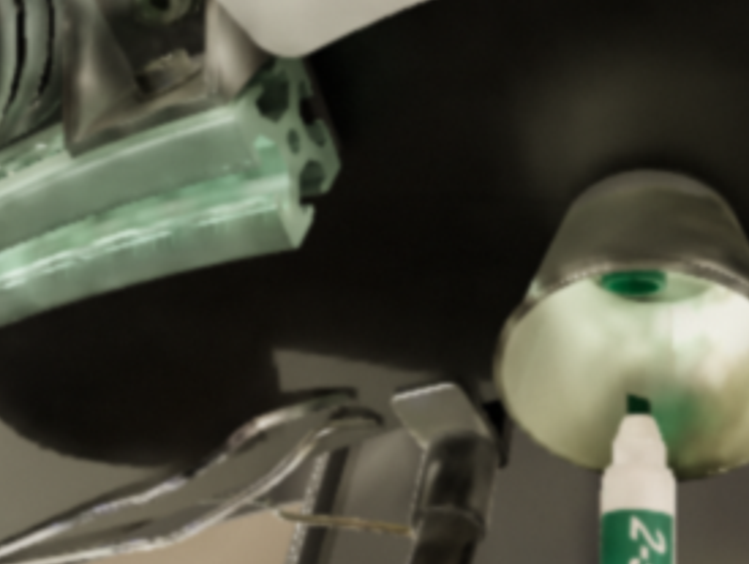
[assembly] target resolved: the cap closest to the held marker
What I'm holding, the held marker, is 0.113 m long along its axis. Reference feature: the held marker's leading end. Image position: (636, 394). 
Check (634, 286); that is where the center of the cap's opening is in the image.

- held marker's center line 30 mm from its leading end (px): (635, 515)
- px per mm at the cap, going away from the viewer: 1.2
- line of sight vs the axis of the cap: 71.7°
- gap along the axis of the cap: 29.7 mm
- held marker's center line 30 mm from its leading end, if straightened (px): (636, 519)
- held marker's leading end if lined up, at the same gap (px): (636, 399)
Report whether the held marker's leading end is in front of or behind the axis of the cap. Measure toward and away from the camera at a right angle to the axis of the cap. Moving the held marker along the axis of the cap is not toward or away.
in front
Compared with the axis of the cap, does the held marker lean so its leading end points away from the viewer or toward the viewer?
away
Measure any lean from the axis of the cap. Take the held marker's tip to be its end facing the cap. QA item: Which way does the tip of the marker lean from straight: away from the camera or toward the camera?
The tip leans 12.9° away from the camera.
